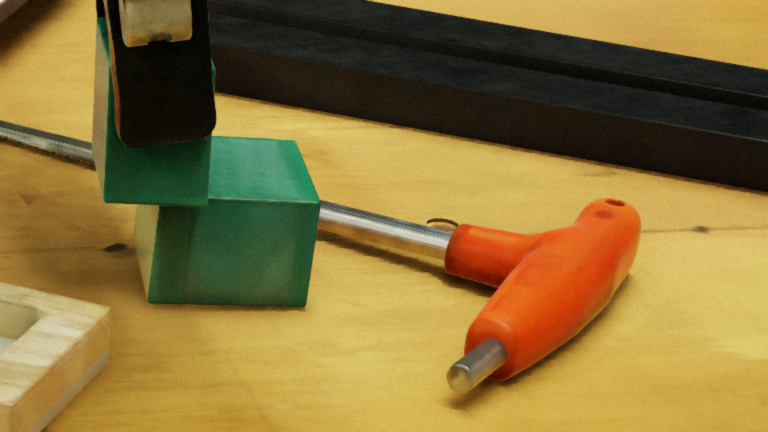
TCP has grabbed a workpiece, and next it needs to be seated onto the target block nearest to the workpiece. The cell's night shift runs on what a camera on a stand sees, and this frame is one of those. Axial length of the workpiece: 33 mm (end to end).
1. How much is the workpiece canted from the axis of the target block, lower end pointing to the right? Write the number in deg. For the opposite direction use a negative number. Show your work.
Lower end at [148, 179]
10 mm back along its center line: [151, 138]
If it were straight, that would be at [151, 138]
The difference has a component of 0.4 px to the right
At about 4.42 px/mm, that's 0.4 / 4.42 = 0.1 mm
Its rear end leans asin(0.1 / 10) = 1° that way, so its lower end points to the left
Answer: -1

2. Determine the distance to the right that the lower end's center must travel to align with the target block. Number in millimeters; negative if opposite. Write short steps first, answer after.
Lower end at [148, 179], target block at [231, 165]
Gap along the axis ≈ 0.4 mm
Pushed straight on, it lands at [147, 181]
Its miss has a component of 81.6 px to the left
Scale that way ≈ 4.33 px/mm
Offset = 81.6 / 4.33 = 18.8 mm
Answer: 18.8

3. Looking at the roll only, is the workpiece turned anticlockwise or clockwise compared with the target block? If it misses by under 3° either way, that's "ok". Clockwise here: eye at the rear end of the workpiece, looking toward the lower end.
ok

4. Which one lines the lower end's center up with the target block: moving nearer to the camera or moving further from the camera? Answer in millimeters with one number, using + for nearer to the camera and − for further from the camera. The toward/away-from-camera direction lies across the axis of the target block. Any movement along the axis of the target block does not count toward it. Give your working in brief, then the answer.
Lower end at [148, 179], target block at [231, 165]
Gap along the axis ≈ 0.4 mm
Pushed straight on, it lands at [147, 181]
Its miss has a component of 23.5 px nearer to the camera
Scale that way ≈ 1.58 px/mm
Offset = 23.5 / 1.58 = 14.9 mm
Answer: -14.9

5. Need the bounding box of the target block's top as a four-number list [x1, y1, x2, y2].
[143, 131, 322, 200]

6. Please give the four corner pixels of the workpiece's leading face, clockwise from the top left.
[90, 151], [190, 156], [207, 208], [103, 204]

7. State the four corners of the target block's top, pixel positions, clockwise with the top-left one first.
[143, 131], [296, 137], [322, 200], [160, 194]

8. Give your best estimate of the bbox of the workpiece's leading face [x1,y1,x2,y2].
[90, 151, 207, 208]

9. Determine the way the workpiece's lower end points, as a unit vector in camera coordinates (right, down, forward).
[-0.12, 0.92, 0.37]

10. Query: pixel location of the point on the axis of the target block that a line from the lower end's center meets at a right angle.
[231, 163]

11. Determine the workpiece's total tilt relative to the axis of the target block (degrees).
1°
